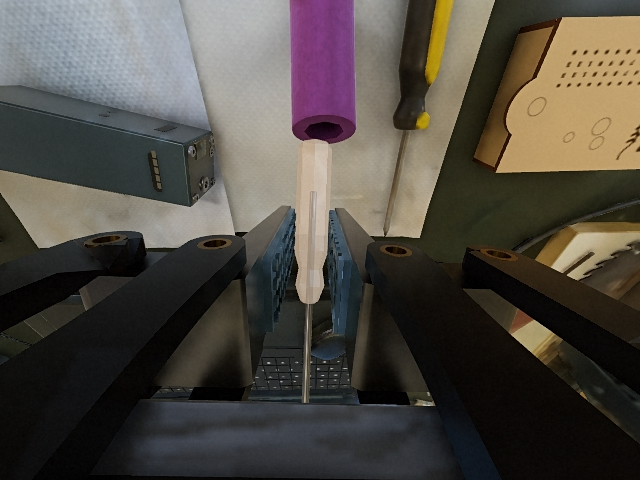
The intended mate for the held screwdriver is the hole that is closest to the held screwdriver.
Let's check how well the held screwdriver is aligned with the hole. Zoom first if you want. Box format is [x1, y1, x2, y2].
[230, 90, 430, 290]
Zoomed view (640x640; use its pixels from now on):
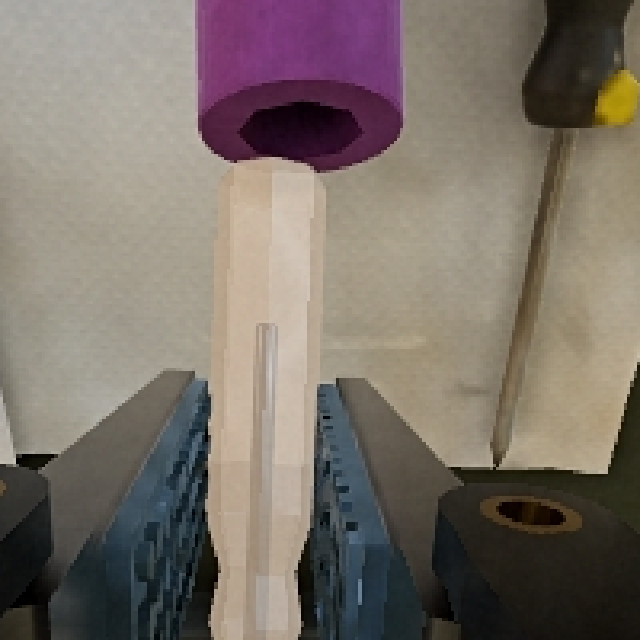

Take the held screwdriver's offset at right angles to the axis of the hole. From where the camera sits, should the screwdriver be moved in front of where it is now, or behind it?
in front

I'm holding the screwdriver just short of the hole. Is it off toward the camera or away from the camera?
It's off away from the camera.

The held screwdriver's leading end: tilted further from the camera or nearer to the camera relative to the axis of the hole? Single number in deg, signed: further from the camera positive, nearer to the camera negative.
+1

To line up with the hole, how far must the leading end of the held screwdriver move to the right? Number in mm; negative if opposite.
+4

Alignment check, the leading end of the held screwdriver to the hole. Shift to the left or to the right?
Right

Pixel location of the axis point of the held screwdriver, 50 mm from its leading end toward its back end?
x=259, y=515

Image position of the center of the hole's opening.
x=300, y=132

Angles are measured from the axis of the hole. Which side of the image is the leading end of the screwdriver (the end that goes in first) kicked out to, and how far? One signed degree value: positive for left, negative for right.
-3°

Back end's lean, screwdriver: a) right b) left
b

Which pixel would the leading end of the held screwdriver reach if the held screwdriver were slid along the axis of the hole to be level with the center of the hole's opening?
x=272, y=140

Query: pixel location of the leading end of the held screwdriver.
x=273, y=176

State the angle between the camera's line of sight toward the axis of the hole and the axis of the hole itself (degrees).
65°
